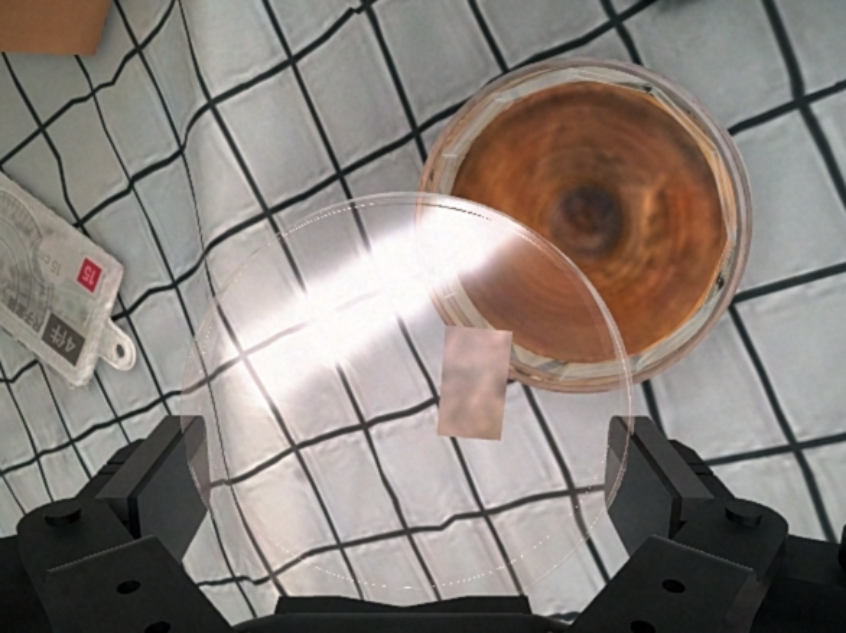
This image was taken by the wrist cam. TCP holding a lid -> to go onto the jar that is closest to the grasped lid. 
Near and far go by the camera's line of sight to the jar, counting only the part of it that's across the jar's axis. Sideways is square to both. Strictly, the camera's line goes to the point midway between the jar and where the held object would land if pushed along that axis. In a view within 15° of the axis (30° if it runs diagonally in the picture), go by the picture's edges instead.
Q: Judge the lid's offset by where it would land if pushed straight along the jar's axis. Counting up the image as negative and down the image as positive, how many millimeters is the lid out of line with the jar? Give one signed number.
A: +16.5 mm

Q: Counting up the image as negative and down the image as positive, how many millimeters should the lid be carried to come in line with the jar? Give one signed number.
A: -16.5 mm

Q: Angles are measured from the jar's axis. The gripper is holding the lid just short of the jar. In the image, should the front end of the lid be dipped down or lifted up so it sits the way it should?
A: down

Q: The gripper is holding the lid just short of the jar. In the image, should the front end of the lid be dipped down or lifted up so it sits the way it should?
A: down

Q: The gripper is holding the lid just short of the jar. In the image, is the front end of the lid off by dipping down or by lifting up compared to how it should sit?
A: up

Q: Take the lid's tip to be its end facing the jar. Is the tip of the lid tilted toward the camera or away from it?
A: away

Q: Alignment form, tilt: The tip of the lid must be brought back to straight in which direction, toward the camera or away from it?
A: The tip must be brought back 23° toward the camera.

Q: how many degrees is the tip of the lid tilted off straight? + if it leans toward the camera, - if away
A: -23°

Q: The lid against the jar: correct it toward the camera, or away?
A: toward the camera
